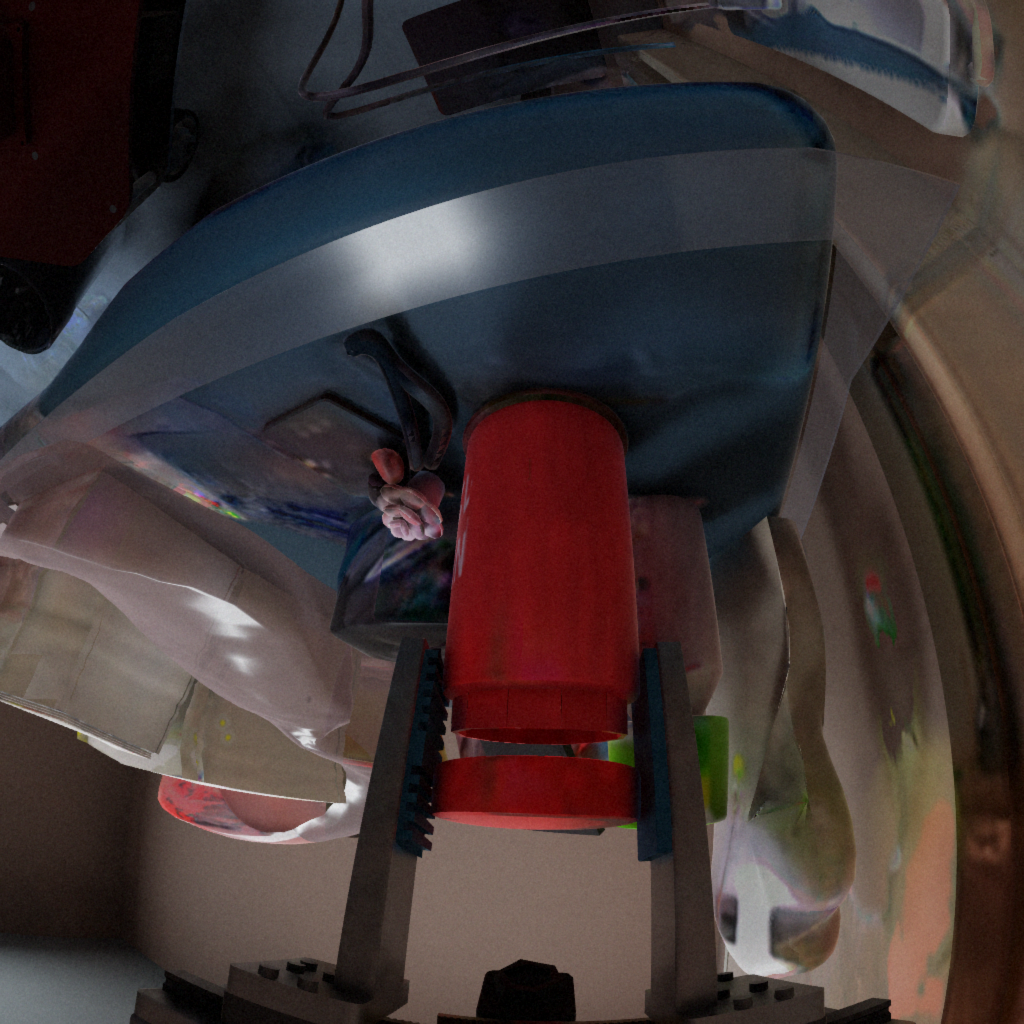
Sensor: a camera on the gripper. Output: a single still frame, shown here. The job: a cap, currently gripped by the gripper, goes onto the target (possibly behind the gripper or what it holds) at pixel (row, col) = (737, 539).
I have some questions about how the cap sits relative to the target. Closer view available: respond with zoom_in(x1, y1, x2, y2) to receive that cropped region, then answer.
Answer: zoom_in(340, 590, 700, 950)
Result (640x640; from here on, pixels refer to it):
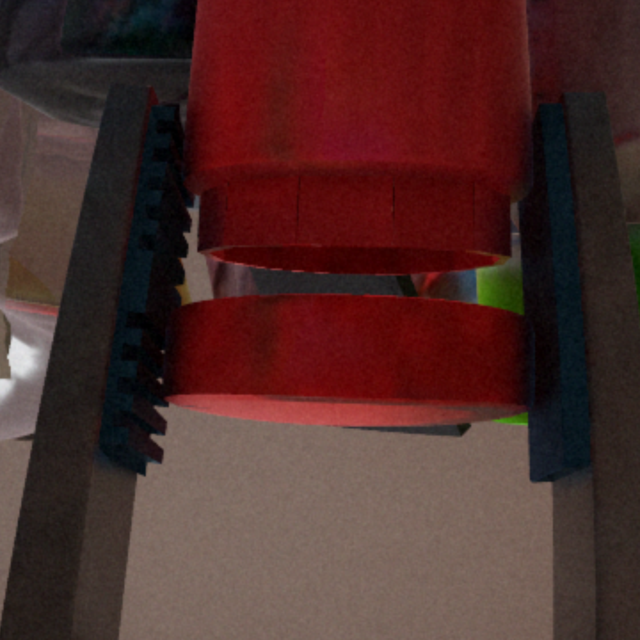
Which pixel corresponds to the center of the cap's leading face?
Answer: (350, 328)
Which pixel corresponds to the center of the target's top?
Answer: (355, 262)
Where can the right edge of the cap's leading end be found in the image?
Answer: (530, 326)
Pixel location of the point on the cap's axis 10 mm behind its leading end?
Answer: (347, 401)
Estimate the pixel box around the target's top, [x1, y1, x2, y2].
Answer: [198, 244, 509, 274]
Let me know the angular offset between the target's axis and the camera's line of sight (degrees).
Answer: 85°
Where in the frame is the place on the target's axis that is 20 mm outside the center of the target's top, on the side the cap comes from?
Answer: (349, 408)
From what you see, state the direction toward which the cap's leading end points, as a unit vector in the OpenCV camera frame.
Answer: [0.05, -0.77, 0.64]
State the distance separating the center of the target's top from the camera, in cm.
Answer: 12.2 cm
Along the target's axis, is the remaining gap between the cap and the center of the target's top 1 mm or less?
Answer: no
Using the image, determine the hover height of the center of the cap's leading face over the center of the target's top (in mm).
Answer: 9.0 mm
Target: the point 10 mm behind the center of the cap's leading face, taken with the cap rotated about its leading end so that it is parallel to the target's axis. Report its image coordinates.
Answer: (347, 401)
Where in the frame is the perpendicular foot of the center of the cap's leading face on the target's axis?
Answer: (352, 328)
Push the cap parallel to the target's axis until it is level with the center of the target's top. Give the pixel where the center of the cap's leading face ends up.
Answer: (352, 262)
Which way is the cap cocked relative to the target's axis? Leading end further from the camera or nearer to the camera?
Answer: further
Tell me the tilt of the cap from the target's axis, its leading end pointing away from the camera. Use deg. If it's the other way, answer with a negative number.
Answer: 9
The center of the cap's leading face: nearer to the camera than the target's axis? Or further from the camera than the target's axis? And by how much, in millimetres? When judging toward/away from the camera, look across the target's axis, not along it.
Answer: Unclear from this view: probably between 2.0 mm nearer and 9.0 mm further. I'd look again from closer, or from another side.
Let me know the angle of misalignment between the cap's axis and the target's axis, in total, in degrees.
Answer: 9°
